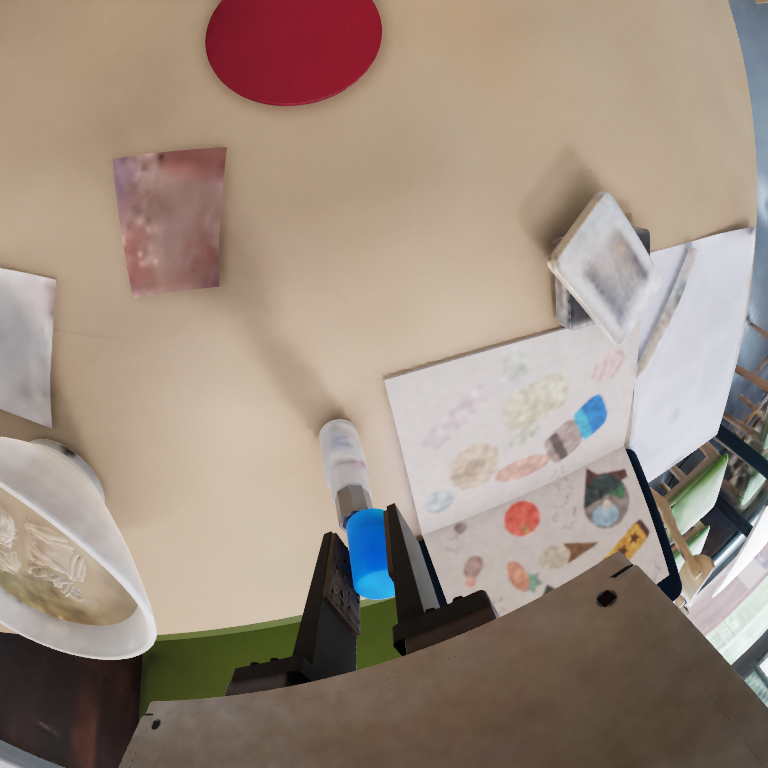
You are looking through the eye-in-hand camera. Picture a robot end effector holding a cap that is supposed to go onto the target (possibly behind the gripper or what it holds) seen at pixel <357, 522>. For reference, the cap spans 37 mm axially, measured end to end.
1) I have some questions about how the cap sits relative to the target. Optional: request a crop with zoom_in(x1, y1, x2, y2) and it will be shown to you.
zoom_in(310, 490, 430, 610)
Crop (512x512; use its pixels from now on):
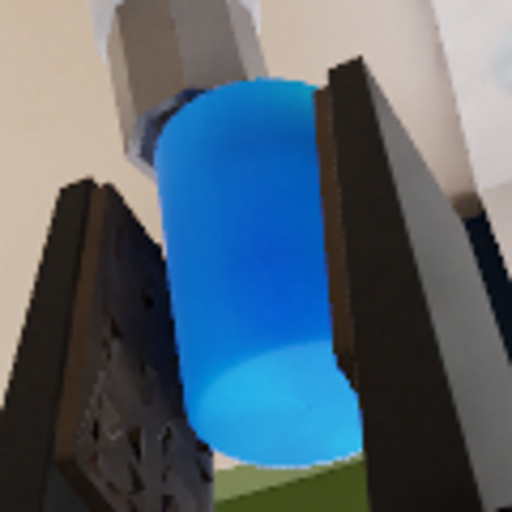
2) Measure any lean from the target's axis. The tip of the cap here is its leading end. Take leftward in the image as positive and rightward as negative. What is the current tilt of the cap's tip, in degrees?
-3°
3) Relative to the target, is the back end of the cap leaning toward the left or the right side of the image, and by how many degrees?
Toward the left side, 3 degrees
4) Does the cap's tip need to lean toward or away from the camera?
It needs to lean toward the camera.
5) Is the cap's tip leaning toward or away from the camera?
It's leaning away from the camera.
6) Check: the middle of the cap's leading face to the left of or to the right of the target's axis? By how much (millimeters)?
6 mm right
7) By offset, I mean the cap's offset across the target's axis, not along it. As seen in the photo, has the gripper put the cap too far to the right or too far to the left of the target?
It has put it too far to the right.
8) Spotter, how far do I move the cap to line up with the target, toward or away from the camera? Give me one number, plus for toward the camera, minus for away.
-1 mm
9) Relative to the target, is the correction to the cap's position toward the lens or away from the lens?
Away from the lens
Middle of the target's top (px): [203, 140]
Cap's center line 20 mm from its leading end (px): [283, 281]
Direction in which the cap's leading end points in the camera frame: [-0.16, -0.41, 0.90]
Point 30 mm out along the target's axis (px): [252, 341]
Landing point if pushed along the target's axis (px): [250, 120]
